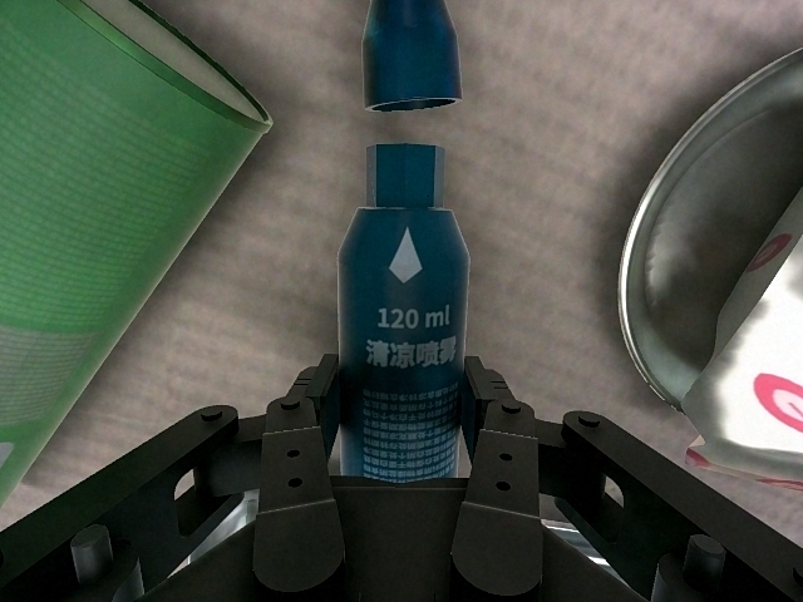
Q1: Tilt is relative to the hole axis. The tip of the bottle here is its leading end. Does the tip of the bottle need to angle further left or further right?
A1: Further left
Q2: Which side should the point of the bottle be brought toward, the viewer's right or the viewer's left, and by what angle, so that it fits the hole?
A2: The viewer's left, 6°
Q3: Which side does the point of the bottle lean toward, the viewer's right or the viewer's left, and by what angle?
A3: The viewer's right, 6°
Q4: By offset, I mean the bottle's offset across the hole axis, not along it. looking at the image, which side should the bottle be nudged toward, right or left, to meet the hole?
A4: right
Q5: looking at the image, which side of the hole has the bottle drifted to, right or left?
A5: left
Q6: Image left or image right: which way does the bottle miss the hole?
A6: Image left
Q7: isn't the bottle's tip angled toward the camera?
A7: no
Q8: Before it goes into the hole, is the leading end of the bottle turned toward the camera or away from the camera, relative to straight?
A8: away
